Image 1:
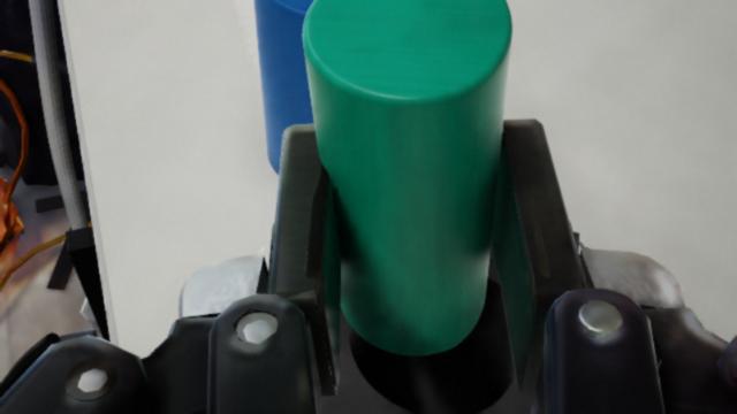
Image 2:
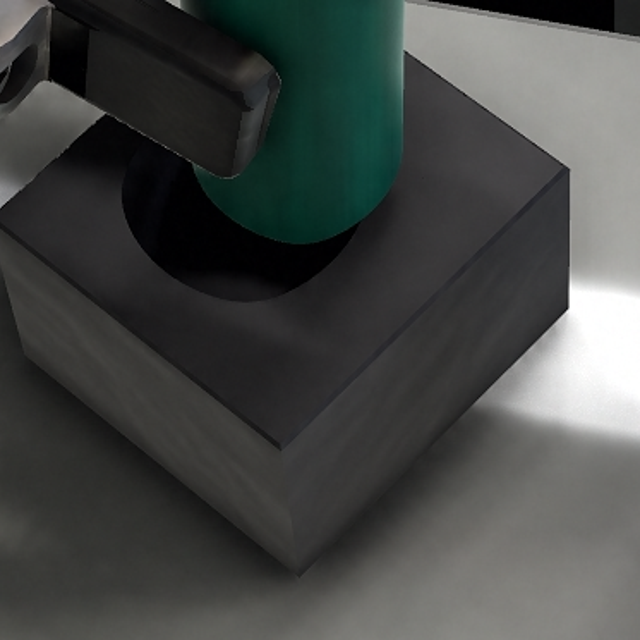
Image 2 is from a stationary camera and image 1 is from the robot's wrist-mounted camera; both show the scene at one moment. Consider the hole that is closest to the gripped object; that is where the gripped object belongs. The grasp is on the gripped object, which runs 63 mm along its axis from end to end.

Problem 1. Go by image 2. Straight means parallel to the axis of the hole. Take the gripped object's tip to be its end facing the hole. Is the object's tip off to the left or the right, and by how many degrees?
The left, 3°

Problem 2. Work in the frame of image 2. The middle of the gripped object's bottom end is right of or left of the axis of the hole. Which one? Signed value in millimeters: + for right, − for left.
7.3

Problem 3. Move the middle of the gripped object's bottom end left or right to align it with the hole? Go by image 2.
left

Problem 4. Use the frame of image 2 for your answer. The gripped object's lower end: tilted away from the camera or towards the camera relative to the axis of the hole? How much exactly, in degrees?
towards, 3 degrees

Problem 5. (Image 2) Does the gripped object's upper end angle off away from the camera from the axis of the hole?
yes

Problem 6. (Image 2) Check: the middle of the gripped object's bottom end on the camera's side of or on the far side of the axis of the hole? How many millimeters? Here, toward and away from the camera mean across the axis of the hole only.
far side, 0.3 mm
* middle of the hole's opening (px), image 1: (437, 334)
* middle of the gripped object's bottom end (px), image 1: (413, 291)
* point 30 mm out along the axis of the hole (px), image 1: (455, 239)
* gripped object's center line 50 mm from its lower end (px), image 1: (409, 95)
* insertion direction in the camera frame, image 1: [-0.03, 0.62, 0.78]
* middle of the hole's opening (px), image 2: (246, 193)
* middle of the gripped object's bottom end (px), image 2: (297, 159)
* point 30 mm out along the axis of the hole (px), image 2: (227, 64)
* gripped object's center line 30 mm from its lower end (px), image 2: (293, 14)
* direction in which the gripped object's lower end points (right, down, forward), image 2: [0.02, 0.55, 0.83]
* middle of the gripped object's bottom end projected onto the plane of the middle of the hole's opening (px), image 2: (300, 184)
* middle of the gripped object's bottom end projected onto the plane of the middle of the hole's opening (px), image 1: (411, 308)

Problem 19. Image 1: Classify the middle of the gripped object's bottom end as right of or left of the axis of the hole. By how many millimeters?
left, 5.6 mm

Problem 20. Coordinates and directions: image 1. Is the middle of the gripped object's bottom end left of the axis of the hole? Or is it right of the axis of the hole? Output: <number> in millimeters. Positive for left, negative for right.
5.6
